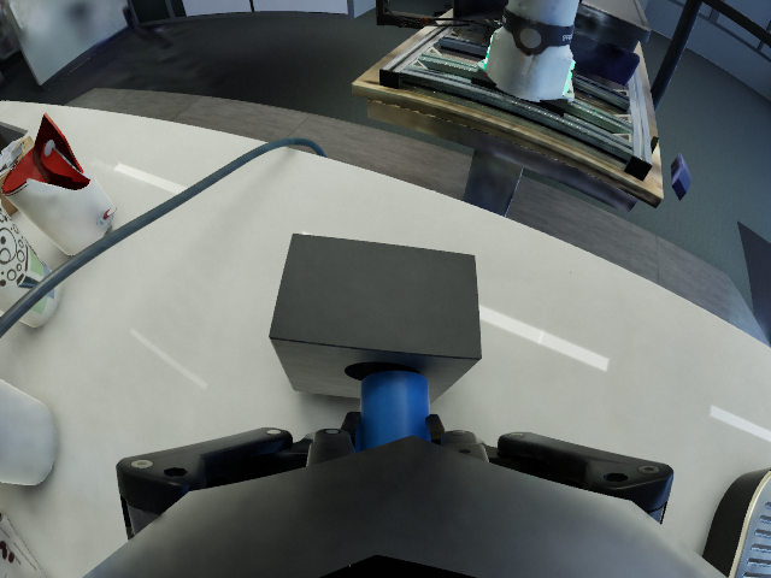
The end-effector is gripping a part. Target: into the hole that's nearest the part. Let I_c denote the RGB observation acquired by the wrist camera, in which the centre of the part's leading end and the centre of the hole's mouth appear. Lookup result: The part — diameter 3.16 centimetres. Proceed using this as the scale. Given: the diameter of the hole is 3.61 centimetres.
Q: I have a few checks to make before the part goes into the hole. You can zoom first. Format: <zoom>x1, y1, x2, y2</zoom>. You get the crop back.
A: <zoom>310, 300, 470, 460</zoom>
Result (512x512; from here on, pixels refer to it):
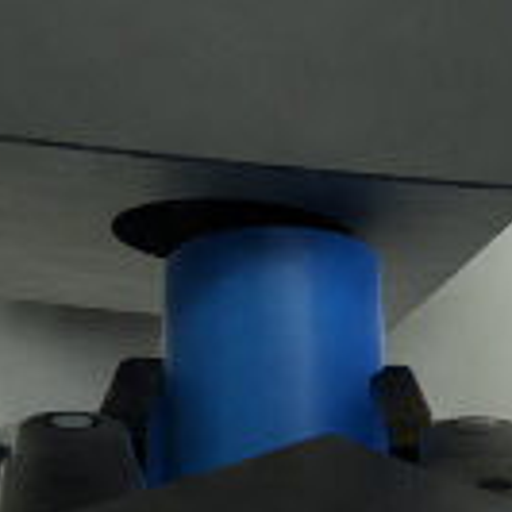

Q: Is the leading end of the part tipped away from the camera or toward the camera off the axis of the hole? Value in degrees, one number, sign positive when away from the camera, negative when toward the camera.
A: 6

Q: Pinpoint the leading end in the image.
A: (271, 265)

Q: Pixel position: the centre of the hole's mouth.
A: (231, 237)

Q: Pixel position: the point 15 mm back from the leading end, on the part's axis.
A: (272, 362)

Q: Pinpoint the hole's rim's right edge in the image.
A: (353, 244)

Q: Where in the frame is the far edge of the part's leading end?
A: (268, 301)

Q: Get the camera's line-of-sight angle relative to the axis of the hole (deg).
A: 73°

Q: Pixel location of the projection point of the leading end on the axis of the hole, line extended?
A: (229, 266)

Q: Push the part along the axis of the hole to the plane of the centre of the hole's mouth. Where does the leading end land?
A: (273, 236)
